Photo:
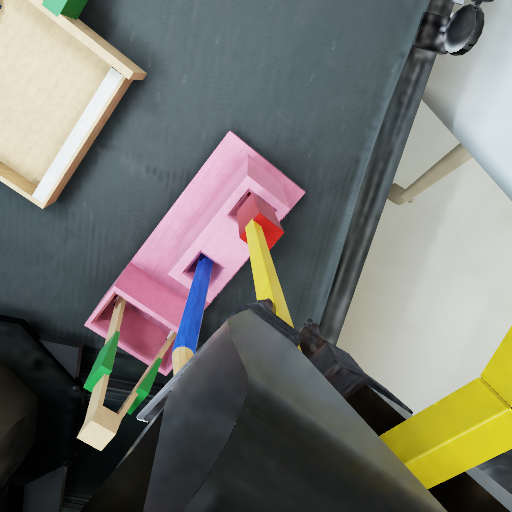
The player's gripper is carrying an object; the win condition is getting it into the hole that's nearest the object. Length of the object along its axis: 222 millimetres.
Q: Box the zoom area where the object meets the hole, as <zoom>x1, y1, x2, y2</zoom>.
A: <zoom>210, 160, 320, 270</zoom>
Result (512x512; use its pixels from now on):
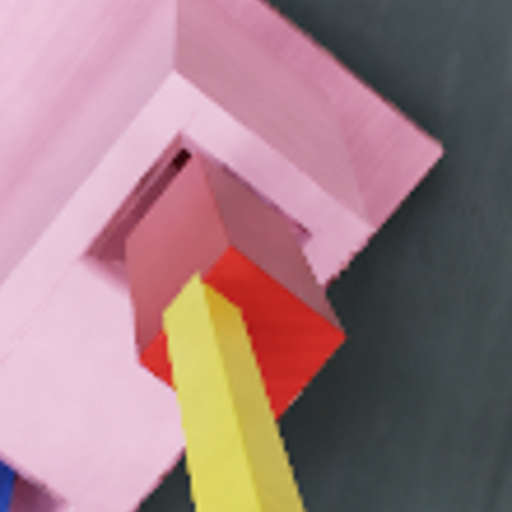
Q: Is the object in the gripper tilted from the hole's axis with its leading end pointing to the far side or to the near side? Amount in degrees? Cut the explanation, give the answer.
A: 4 degrees to the far side
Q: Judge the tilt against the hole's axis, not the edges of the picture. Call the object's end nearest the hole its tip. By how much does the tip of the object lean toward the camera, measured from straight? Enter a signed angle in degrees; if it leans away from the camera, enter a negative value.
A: -4°
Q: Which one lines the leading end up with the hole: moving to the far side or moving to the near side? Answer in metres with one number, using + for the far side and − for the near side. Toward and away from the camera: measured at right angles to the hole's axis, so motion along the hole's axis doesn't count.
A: 0.0057
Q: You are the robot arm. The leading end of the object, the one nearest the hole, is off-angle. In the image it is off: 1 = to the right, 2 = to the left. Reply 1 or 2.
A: 2
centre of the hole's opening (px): (194, 247)
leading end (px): (206, 232)
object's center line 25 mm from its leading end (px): (219, 274)
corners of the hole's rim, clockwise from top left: (181, 134), (309, 235), (206, 356), (79, 260)
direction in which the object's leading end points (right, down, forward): [-0.06, -0.29, 0.95]
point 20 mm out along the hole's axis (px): (194, 291)
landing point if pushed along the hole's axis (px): (205, 206)
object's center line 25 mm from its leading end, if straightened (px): (208, 290)
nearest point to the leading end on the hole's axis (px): (194, 275)
